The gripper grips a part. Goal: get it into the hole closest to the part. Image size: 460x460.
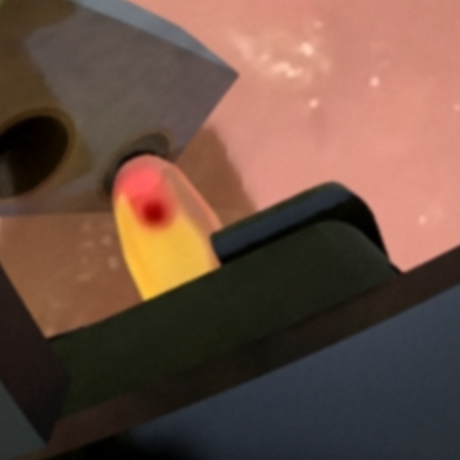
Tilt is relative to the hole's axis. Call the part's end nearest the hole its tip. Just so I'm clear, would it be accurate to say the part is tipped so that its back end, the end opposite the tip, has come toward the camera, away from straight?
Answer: No
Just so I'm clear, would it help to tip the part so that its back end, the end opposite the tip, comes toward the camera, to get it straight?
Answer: Yes
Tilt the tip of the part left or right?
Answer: Left
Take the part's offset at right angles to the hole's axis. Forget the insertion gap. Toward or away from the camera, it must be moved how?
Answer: Away from the camera
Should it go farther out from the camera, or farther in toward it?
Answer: Farther out from the camera, 4.3 mm.
